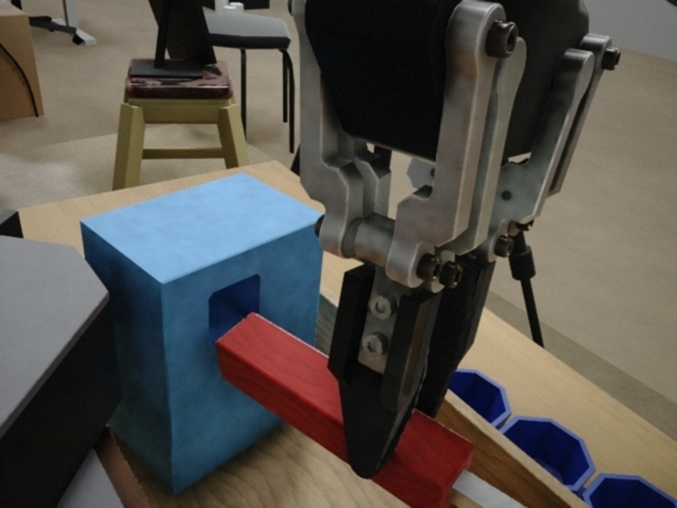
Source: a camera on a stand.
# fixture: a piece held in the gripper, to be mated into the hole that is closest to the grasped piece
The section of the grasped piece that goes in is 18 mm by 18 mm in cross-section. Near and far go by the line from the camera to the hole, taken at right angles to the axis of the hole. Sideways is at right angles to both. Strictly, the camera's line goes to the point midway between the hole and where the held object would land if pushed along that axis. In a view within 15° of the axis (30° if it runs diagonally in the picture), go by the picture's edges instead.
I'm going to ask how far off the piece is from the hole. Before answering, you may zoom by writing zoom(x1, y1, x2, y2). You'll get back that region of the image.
zoom(80, 180, 350, 450)
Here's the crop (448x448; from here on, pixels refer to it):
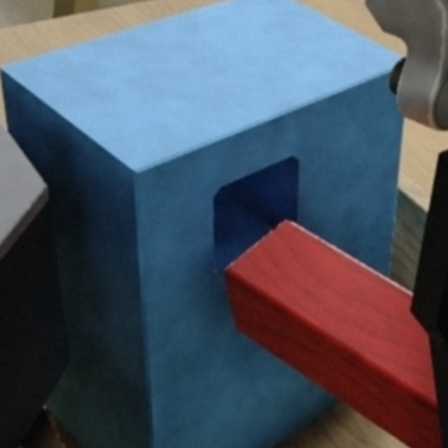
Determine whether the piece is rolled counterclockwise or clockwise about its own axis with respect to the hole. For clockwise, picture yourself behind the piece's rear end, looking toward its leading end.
Counterclockwise
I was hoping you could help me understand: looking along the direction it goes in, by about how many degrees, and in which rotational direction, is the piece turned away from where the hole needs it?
11° counterclockwise
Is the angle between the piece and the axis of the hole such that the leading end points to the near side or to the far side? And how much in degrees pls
5 deg to the near side
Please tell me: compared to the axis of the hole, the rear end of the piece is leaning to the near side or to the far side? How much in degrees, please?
5 deg to the far side
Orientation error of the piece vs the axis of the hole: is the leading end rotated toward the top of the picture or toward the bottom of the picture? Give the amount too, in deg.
4 deg down
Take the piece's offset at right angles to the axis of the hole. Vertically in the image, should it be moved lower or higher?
Higher
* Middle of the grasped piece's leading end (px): (258, 271)
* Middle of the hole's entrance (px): (257, 215)
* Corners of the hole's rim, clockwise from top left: (212, 190), (299, 152), (296, 237), (214, 278)
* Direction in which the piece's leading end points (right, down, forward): [-0.79, -0.39, 0.47]
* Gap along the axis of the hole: 7 mm
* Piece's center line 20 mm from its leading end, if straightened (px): (326, 324)
